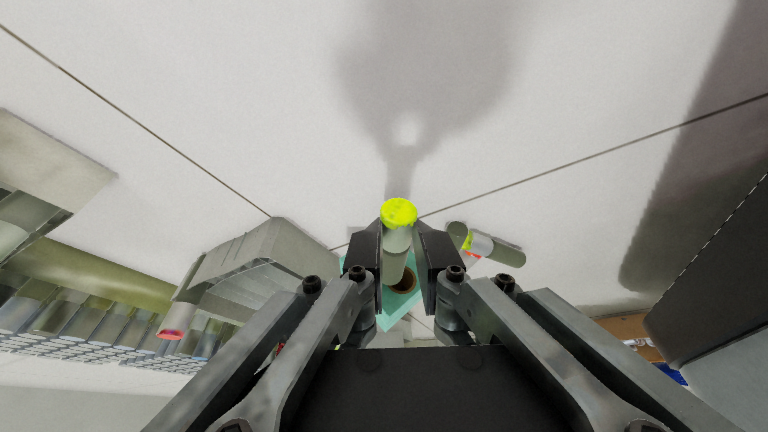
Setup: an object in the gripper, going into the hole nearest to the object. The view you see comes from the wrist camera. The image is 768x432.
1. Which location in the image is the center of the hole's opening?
(401, 278)
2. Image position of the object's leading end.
(389, 273)
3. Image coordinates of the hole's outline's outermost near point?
(398, 290)
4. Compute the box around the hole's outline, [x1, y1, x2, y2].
[388, 267, 413, 291]
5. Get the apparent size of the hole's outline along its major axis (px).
26
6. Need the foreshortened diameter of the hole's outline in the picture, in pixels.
23
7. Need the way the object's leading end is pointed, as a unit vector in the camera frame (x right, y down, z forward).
[-0.04, 0.61, 0.79]
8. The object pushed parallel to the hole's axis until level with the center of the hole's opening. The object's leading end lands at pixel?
(388, 280)
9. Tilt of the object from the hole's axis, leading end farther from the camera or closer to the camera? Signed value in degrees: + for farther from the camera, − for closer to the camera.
4.2
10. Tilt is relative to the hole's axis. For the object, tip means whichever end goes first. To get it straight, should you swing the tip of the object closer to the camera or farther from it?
closer
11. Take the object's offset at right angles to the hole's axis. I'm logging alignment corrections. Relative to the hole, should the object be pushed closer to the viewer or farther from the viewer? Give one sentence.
It should be pushed farther from the viewer.
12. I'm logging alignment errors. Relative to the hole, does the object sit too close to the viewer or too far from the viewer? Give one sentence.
It sits too close to the viewer.
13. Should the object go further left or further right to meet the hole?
right
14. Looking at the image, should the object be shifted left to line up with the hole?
No
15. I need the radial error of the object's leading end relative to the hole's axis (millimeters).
10.3
